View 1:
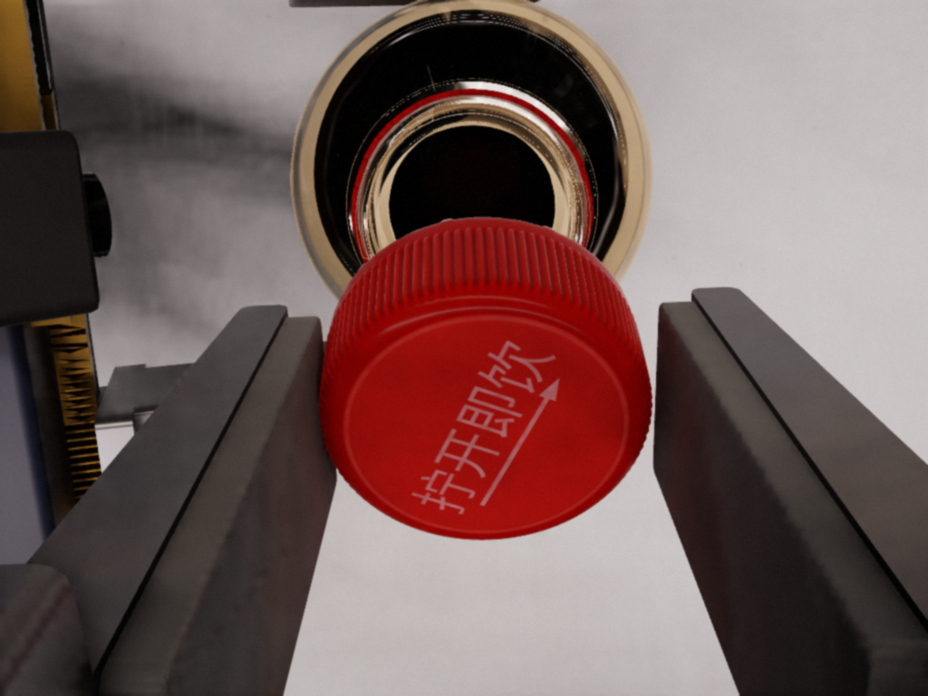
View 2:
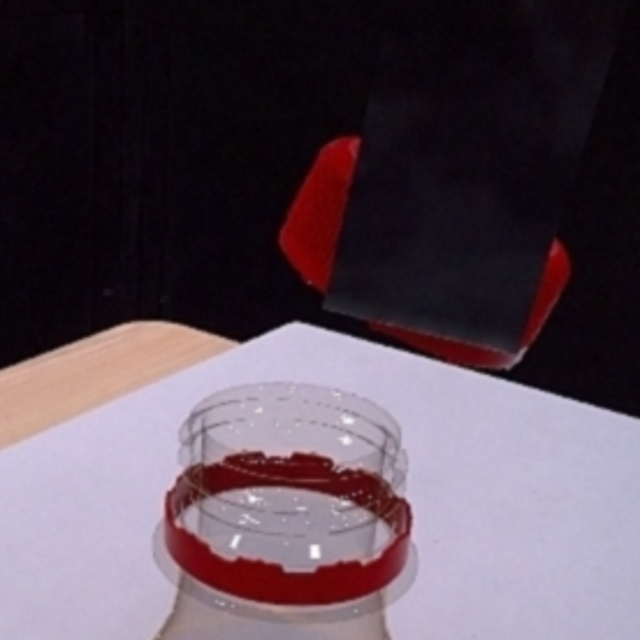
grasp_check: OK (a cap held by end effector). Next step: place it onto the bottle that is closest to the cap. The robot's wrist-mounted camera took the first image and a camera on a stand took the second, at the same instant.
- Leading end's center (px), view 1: (482, 350)
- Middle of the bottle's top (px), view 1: (472, 224)
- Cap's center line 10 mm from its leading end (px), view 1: (485, 415)
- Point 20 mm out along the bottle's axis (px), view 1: (472, 250)
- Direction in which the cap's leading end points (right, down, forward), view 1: [-0.01, -0.58, 0.81]
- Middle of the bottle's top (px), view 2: (295, 422)
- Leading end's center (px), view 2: (399, 295)
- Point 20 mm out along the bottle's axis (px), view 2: (308, 258)
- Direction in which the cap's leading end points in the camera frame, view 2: [-0.40, 0.80, 0.44]
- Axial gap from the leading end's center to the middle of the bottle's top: 17 mm
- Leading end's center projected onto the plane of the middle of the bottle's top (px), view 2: (383, 431)
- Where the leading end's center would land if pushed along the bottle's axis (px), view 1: (480, 314)
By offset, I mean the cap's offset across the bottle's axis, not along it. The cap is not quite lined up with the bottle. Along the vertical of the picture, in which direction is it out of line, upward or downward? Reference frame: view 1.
Downward
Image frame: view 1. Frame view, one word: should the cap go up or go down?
up
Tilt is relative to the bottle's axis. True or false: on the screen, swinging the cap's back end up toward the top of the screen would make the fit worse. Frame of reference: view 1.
False
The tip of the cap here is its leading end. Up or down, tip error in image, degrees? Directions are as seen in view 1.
Up 21°
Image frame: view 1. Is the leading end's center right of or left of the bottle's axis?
Right
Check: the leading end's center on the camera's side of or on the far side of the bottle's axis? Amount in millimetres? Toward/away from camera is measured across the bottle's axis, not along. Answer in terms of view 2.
0 mm
